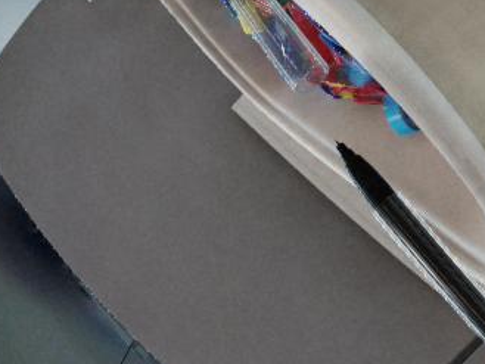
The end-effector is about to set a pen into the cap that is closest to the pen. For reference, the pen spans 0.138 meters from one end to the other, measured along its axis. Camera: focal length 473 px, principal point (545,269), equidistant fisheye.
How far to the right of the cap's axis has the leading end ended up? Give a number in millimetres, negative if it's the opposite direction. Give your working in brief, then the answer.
Leading end at (334,139), cap at (312,79)
Gap along the axis ≈ 16.2 mm
Pushed straight in, it lands at (297,91)
Its miss has a component of 18.5 px to the left
Scale that way ≈ 4.18 px/mm
Offset = 18.5 / 4.18 = 4.4 mm
=> -4.4
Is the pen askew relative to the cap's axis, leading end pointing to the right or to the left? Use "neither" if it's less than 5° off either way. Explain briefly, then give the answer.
Leading end at (334,139)
50 mm back along its center line: (471,302)
If it were straight, that would be at (470,303)
The difference has a component of 1.9 px to the right
At about 4.34 px/mm, that's 1.9 / 4.34 = 0.4 mm
Its back end leans asin(0.4 / 50) = 0° that way
=> neither
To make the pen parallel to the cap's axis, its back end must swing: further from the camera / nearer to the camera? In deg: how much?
0°
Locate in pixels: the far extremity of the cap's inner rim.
(316,85)
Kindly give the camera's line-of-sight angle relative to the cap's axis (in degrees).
64
